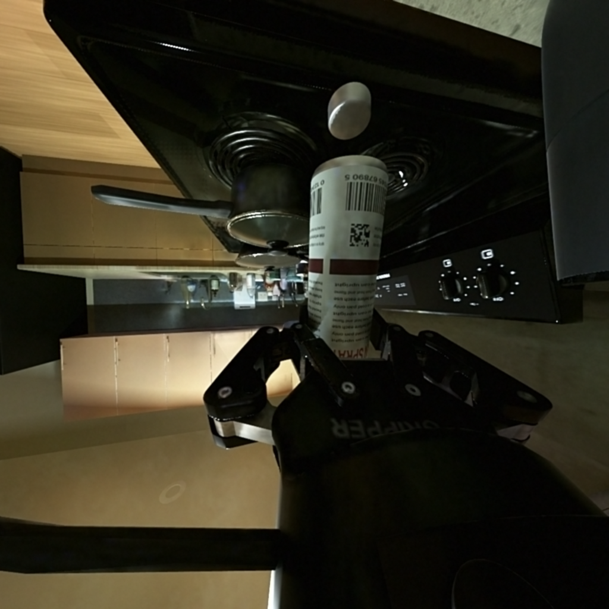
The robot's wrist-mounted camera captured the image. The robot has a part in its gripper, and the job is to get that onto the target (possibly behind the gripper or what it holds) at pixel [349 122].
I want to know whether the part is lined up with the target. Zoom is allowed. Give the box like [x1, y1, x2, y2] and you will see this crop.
[200, 30, 480, 310]
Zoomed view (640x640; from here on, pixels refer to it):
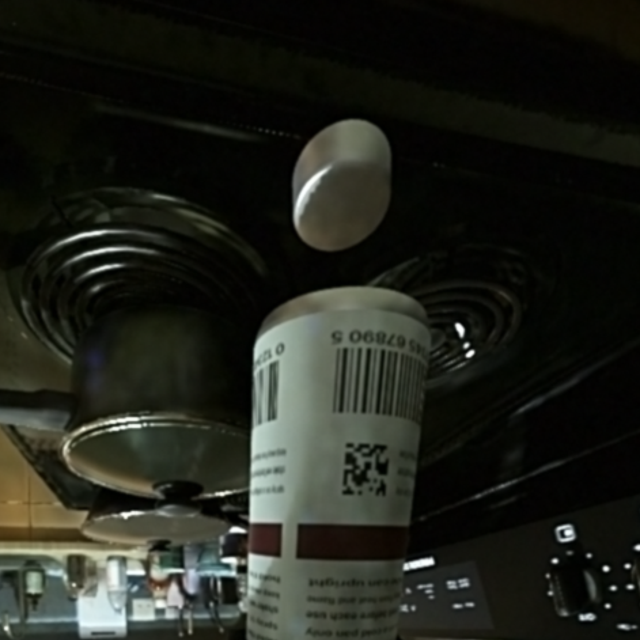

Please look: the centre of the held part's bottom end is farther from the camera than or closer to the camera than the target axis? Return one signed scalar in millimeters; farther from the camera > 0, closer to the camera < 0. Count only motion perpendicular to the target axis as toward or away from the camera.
13.9

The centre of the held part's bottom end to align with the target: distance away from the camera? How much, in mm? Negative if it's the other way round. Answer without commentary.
-13.9

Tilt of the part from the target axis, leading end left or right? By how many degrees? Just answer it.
6 degrees right

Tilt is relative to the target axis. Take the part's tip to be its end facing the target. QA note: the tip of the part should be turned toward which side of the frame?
Left

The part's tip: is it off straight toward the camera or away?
Toward, by 12°.

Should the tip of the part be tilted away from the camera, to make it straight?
Yes

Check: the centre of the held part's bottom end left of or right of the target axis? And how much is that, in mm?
0.9 mm left
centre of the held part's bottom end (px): (340, 329)
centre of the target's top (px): (340, 211)
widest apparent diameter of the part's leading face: 170 px
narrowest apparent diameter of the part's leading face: 74 px
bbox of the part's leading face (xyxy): [259, 284, 428, 360]
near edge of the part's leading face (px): (336, 285)
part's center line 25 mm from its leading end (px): (334, 417)
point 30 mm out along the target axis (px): (343, 321)
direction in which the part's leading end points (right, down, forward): [0.02, -0.97, -0.24]
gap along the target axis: 22.9 mm
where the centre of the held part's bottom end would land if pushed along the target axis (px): (338, 254)
